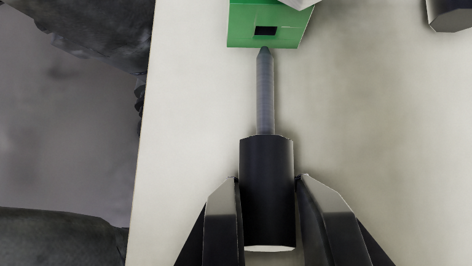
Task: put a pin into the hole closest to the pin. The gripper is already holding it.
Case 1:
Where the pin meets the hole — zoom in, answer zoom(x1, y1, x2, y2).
zoom(210, 0, 370, 160)
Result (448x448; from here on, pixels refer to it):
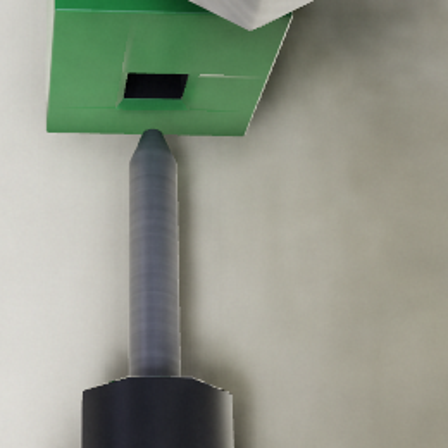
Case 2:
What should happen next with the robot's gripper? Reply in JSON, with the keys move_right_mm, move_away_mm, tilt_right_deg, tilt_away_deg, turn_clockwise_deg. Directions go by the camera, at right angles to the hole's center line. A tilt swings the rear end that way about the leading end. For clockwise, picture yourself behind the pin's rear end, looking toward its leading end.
{"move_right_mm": 0.4, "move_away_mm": -2.5, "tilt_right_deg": 0, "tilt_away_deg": 4, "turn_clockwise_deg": 0}
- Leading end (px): (152, 131)
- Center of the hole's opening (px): (155, 89)
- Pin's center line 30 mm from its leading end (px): (154, 406)
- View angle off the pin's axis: 60°
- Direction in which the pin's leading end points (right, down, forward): [0.01, -0.94, 0.34]
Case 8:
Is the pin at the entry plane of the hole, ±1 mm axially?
No
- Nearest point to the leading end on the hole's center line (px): (156, 120)
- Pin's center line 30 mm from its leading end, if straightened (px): (154, 413)
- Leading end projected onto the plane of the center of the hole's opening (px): (152, 101)
